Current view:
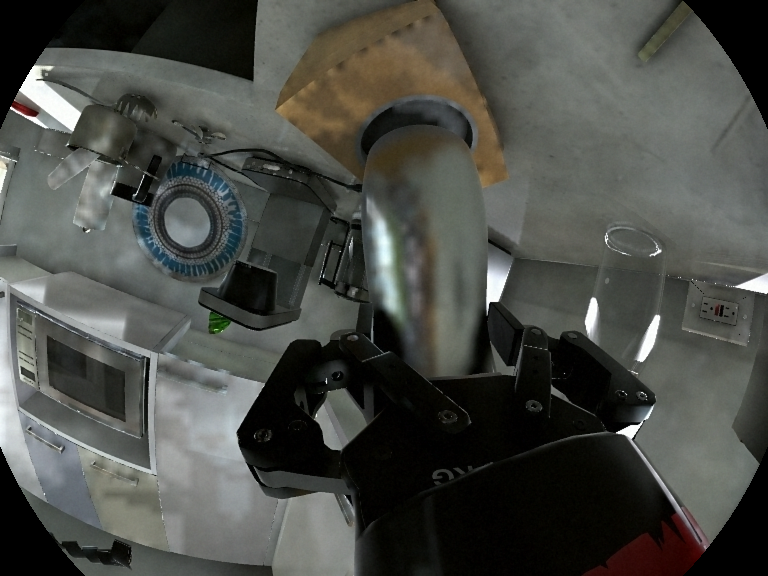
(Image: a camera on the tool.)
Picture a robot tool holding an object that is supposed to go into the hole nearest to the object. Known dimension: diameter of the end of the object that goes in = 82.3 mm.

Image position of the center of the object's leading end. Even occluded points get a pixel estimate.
(419, 159)
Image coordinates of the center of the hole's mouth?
(417, 146)
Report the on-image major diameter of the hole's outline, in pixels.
113 px
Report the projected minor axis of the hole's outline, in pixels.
81 px
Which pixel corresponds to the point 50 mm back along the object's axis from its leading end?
(423, 214)
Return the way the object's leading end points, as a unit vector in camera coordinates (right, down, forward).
[0.00, -0.97, 0.25]
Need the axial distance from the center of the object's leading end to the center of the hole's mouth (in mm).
6.7 mm
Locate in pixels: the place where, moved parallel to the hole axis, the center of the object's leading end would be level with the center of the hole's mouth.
(417, 153)
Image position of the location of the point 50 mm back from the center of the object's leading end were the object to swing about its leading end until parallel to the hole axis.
(431, 210)
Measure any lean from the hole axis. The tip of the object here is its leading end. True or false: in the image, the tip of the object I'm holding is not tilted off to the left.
True
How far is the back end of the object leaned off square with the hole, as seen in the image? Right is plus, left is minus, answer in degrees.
-7°
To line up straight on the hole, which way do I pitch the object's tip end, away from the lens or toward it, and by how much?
Away from the lens, 3°
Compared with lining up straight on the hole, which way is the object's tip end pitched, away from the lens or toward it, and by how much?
Toward the lens, 3°
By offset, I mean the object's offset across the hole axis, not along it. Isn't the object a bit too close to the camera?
No
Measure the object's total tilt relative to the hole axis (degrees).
8°
